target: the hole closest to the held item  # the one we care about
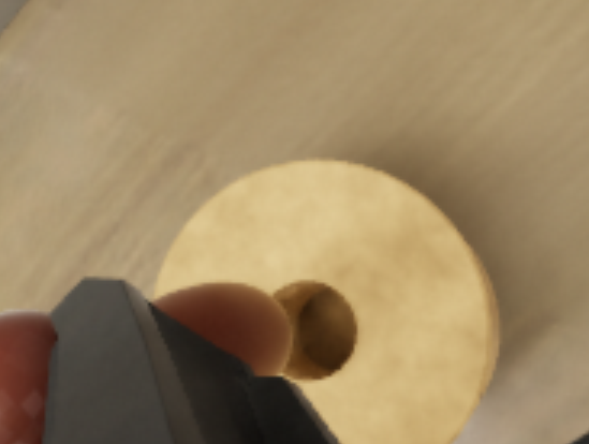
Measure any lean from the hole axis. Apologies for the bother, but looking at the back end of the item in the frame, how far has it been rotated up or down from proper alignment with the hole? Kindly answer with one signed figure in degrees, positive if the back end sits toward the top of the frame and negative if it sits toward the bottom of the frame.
-5°
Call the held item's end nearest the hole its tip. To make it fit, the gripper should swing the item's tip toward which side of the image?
Left
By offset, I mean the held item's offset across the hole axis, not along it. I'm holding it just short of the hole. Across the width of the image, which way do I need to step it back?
To the right.
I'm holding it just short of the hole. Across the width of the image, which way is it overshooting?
To the left.
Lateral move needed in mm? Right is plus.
1.7 mm
